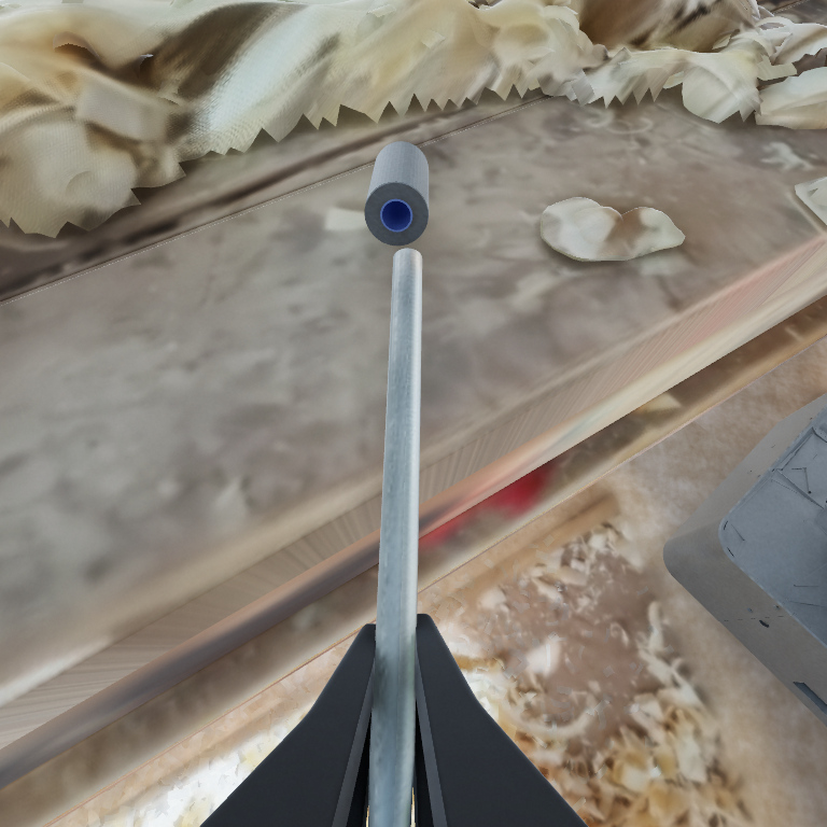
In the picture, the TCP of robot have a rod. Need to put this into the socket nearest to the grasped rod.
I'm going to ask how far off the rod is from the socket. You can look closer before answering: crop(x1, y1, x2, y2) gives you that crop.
crop(320, 170, 530, 380)
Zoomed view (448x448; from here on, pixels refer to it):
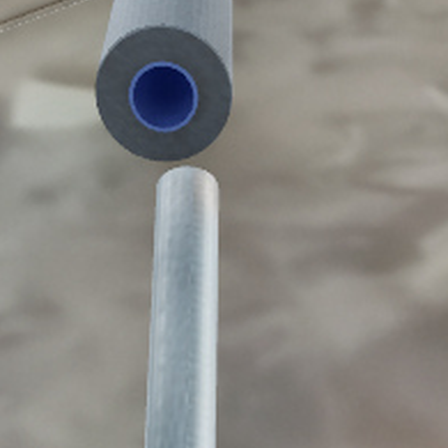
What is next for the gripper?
Swing the rod's tail end 19 deg toward the viewer, pivoting on its leading end. Move the rod 4.6 mm to the left. Then slide it straight in.
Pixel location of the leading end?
[187, 185]
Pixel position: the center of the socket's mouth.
[163, 97]
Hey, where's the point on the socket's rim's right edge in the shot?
[194, 101]
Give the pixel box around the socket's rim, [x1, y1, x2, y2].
[133, 66, 193, 127]
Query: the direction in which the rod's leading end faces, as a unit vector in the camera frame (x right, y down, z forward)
[0.02, -0.90, 0.44]
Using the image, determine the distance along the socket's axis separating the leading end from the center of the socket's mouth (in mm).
27.9
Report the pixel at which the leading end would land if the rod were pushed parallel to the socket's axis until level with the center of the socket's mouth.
[193, 98]
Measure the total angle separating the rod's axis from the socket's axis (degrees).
19
